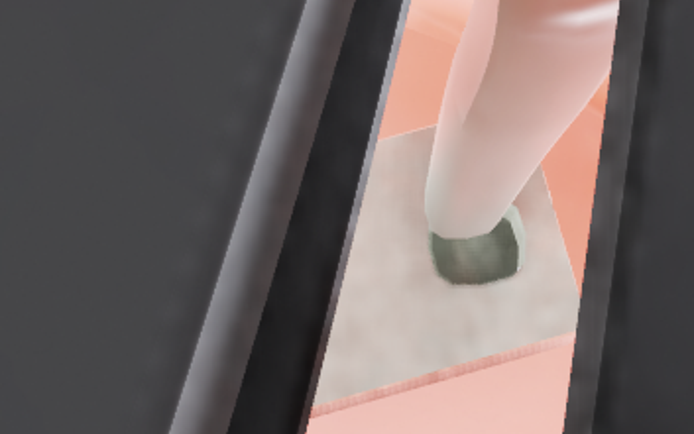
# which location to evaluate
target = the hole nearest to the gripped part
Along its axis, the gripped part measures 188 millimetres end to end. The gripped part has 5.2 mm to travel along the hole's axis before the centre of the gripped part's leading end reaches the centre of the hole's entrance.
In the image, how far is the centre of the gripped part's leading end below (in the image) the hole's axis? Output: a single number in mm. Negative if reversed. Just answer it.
-3.1
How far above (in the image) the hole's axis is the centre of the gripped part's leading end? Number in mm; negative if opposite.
3.1
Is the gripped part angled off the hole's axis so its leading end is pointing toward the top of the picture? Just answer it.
no
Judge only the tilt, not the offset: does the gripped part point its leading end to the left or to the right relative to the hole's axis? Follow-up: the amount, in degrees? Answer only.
left, 1.5°
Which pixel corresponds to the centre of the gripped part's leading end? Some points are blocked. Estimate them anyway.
(462, 205)
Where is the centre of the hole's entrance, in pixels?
(476, 241)
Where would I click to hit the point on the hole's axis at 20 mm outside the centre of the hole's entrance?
(486, 216)
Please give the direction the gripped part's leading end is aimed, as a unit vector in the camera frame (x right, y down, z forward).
[-0.07, 0.36, 0.93]
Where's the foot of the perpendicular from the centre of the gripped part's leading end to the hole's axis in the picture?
(479, 235)
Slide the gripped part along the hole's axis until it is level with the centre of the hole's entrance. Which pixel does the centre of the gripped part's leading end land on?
(460, 212)
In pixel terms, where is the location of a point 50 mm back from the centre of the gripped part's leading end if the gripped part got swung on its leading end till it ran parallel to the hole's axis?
(487, 119)
